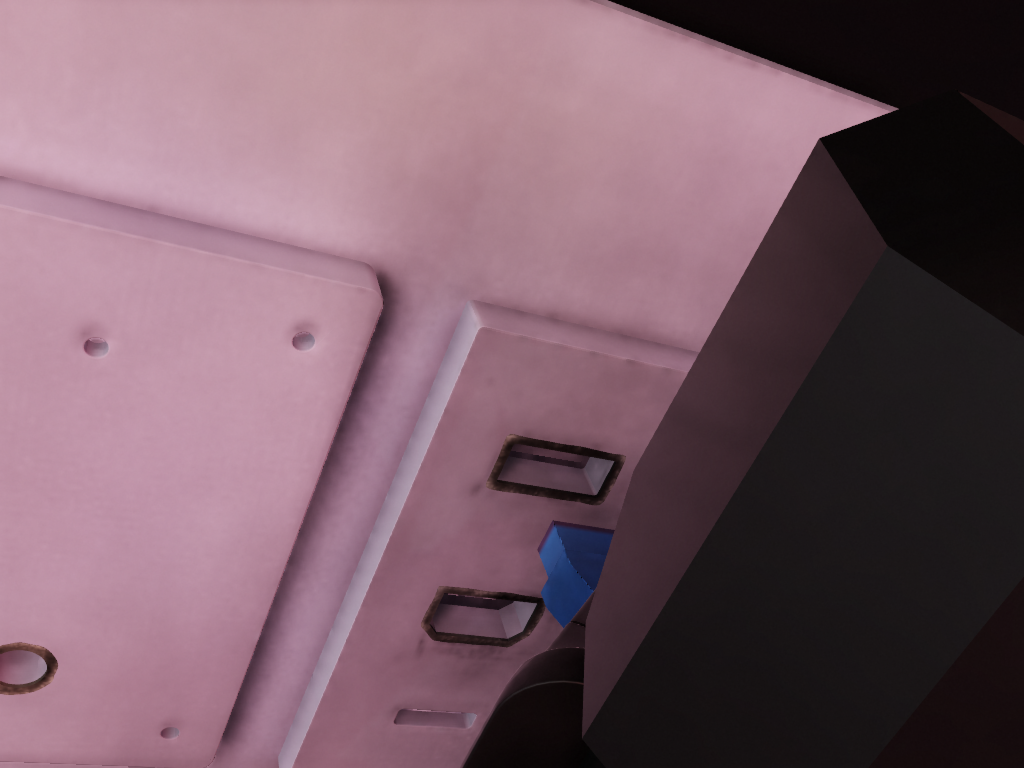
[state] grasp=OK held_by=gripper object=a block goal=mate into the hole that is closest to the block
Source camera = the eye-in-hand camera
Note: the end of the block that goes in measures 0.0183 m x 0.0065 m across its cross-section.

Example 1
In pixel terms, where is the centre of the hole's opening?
(557, 471)
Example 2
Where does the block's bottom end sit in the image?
(592, 542)
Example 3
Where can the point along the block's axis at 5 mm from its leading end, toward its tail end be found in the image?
(602, 563)
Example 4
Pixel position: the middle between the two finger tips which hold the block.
(627, 596)
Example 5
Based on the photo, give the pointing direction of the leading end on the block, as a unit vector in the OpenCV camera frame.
[-0.25, -0.56, 0.79]
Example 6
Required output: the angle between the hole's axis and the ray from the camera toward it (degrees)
42°
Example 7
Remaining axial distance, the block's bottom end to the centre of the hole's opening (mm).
17.4 mm
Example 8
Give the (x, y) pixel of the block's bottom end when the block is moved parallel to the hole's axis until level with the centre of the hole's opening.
(563, 477)
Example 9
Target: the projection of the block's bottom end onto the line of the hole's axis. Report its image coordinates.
(586, 536)
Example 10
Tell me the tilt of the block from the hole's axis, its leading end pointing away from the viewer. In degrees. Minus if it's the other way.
0
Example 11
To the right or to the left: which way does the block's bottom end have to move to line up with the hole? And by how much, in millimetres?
left, 0.6 mm
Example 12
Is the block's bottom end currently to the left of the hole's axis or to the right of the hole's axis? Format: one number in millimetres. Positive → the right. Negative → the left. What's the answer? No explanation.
0.6
